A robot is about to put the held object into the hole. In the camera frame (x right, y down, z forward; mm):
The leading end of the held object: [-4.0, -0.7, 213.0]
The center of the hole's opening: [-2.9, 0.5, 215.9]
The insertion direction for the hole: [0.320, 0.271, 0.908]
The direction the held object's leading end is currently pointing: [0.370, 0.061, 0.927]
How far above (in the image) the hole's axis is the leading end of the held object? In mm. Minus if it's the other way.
+0.3
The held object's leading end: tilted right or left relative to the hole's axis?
right
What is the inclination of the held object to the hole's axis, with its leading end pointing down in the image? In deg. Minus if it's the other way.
-12
